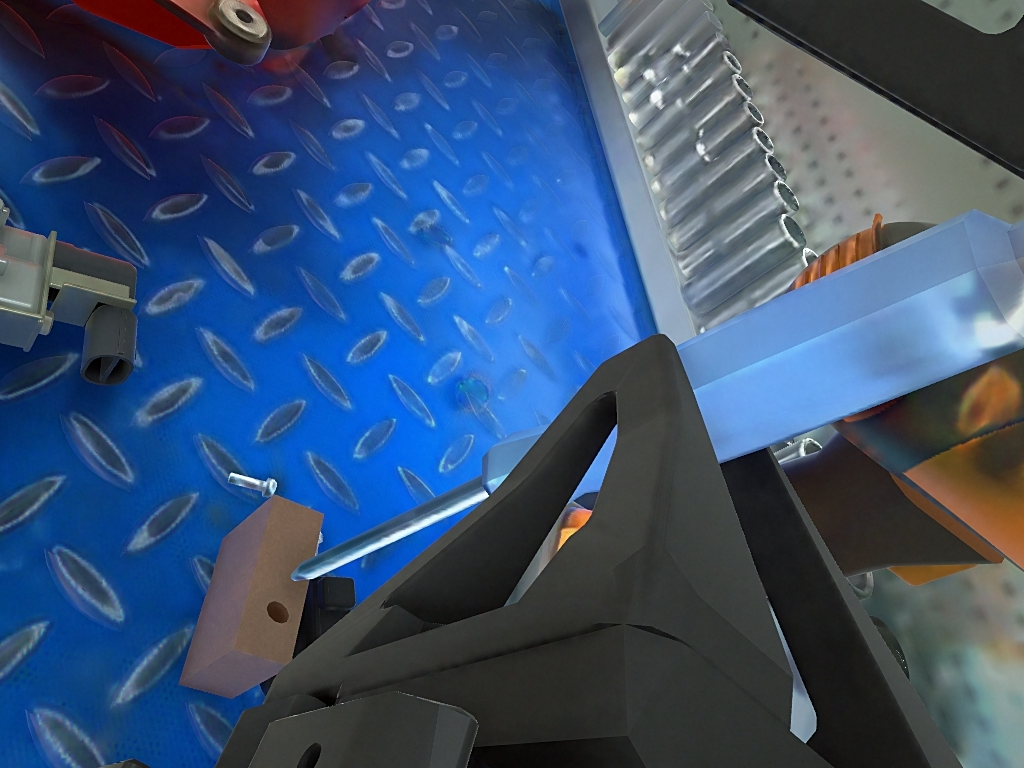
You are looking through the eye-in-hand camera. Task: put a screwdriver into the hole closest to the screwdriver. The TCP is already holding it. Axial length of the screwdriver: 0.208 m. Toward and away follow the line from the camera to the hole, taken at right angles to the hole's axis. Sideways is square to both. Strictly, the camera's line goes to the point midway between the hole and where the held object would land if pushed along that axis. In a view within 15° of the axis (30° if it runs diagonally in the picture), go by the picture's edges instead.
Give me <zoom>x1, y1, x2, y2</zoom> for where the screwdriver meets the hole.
<zoom>240, 540, 370, 670</zoom>
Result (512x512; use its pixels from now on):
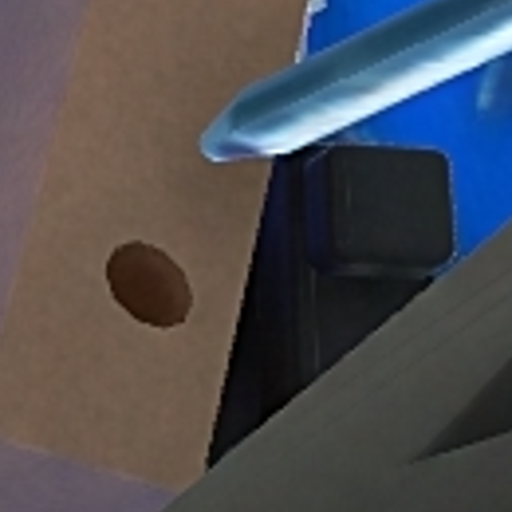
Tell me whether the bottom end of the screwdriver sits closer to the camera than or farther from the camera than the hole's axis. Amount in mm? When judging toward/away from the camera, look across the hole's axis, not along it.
Farther, 5.0 mm
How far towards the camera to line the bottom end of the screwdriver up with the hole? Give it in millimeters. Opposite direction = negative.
5.0
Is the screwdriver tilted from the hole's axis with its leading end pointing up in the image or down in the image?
Up
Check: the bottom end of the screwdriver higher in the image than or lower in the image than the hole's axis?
Higher
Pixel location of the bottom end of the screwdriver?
(211, 146)
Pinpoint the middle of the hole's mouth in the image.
(149, 284)
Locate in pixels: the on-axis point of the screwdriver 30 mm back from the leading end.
(431, 54)
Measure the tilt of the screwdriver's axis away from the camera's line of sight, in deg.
30°
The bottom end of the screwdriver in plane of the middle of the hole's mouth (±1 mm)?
No
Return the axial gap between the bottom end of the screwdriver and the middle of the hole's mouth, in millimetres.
8.7 mm
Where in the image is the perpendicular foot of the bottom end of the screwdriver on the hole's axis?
(203, 249)
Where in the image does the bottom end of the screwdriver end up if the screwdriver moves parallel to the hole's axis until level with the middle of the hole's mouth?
(158, 183)
